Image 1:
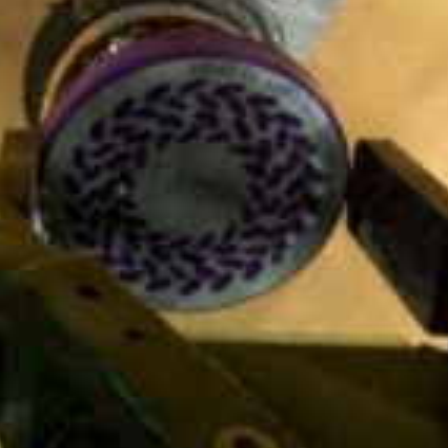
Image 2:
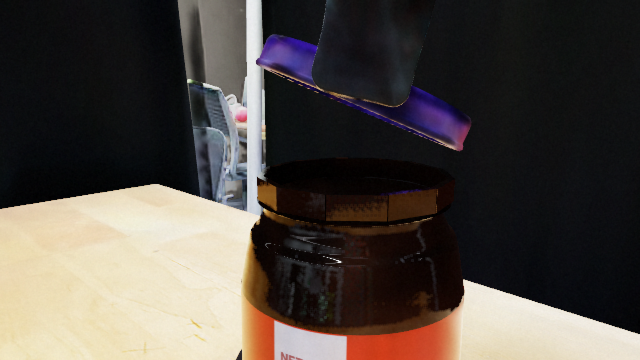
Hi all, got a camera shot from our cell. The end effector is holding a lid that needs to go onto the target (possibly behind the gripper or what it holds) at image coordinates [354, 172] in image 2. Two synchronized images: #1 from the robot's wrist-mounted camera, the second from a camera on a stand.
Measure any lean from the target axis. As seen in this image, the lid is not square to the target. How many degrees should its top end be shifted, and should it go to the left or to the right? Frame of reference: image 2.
22 degrees, to the left
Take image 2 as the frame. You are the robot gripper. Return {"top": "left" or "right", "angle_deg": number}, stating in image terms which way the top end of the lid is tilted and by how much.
{"top": "right", "angle_deg": 22}
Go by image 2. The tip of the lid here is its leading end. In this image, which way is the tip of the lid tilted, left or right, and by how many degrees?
Left, 22 degrees
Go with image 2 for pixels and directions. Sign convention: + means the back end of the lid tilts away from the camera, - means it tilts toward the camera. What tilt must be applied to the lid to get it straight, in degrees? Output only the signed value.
-4
